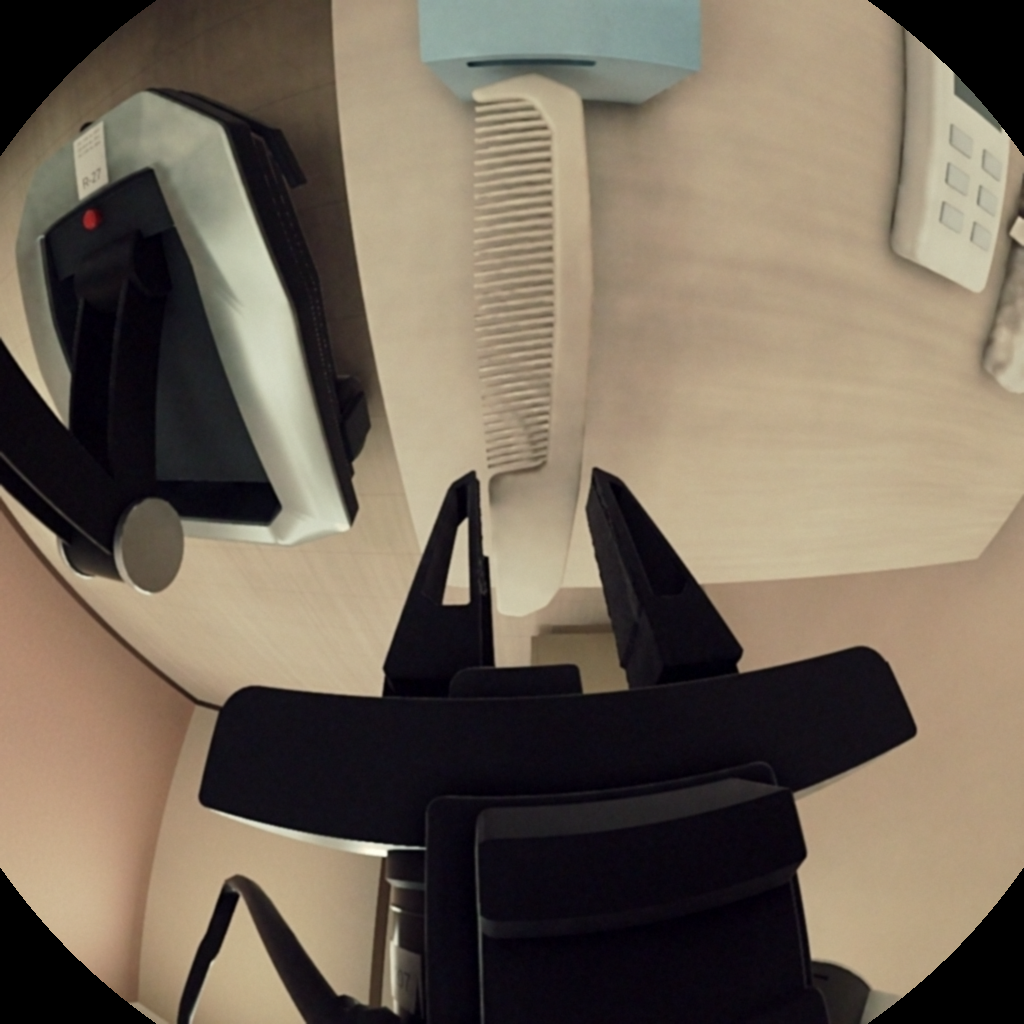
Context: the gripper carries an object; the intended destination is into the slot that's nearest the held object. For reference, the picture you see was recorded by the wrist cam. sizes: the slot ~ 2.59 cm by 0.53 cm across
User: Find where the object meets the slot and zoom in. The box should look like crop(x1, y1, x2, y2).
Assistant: crop(240, 20, 740, 520)
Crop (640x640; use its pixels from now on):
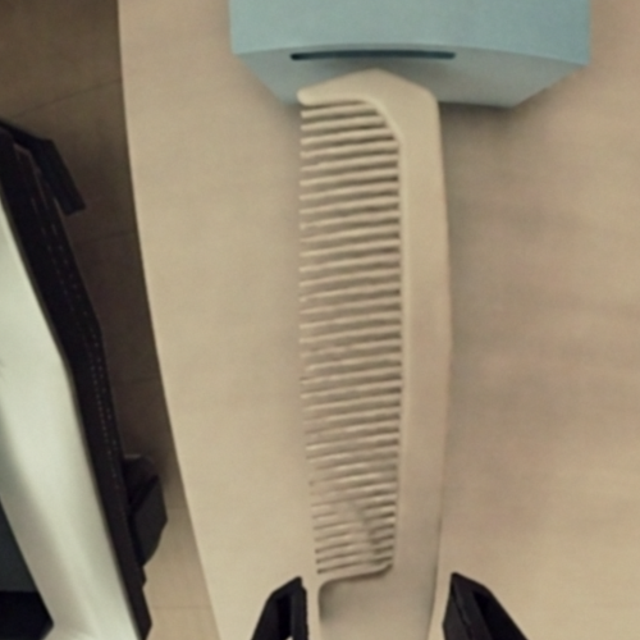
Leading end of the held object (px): (372, 69)
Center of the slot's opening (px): (373, 53)
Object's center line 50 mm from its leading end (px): (371, 338)
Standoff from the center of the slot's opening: 2 mm
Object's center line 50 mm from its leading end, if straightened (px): (378, 333)
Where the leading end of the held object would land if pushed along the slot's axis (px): (372, 57)

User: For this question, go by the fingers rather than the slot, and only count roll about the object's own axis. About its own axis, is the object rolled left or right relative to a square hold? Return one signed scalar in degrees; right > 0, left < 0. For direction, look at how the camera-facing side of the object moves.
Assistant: +1

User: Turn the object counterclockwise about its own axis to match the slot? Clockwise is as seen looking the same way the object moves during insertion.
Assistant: Yes

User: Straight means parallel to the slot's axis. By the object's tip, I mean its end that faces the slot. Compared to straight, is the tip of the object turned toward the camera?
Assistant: No

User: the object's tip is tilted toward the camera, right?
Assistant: no

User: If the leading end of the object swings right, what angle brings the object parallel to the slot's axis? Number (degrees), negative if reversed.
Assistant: -1

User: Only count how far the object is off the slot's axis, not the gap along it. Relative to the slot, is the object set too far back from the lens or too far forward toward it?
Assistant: Too far back from the lens, 3 mm.
